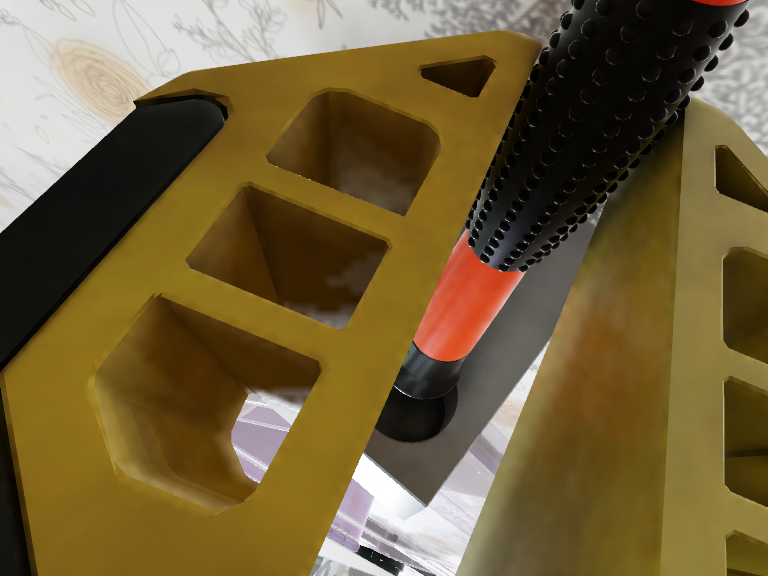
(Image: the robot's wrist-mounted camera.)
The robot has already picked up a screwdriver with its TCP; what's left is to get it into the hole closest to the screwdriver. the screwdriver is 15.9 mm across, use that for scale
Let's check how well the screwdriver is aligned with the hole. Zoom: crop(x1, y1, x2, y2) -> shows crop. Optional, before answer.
crop(290, 230, 600, 540)
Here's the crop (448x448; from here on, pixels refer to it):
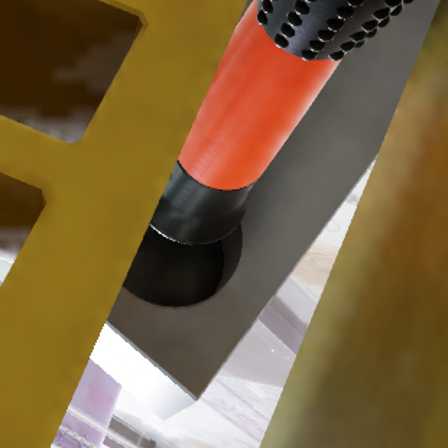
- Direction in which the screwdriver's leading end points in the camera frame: [-0.18, 0.44, 0.88]
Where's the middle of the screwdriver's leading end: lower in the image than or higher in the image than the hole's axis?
Higher
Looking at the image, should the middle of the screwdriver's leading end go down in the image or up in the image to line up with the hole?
Down
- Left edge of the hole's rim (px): [98, 231]
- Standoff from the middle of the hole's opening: 1.4 mm
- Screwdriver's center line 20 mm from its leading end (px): [227, 133]
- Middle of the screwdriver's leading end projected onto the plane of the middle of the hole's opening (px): [187, 194]
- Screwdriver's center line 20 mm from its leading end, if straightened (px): [220, 138]
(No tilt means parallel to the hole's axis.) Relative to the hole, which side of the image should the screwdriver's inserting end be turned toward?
Right
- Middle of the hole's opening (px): [171, 233]
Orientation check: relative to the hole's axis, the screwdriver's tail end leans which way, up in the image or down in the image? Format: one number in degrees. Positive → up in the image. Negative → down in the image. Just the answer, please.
+2
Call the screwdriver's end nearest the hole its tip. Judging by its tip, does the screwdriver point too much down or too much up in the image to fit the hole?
down
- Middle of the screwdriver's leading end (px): [189, 191]
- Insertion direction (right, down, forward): [-0.14, 0.41, 0.90]
